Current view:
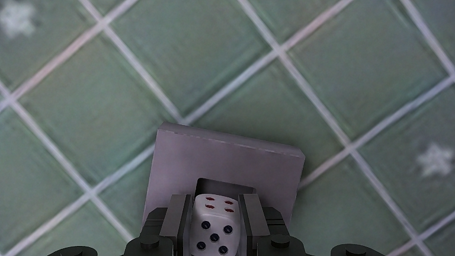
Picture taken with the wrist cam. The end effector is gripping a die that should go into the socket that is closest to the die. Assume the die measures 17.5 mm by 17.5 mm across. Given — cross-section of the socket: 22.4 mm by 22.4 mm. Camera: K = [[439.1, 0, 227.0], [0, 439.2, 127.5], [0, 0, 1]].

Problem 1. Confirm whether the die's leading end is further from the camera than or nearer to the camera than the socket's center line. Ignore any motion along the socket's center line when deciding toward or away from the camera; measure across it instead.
further
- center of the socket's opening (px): [221, 210]
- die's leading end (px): [214, 215]
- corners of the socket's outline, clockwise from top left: [197, 177], [257, 188], [245, 243], [187, 233]
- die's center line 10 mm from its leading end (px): [214, 228]
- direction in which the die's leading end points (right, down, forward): [-0.02, -0.23, 0.97]
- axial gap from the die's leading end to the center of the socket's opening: 1.2 mm
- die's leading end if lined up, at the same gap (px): [221, 211]
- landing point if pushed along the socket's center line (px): [214, 214]
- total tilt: 3°
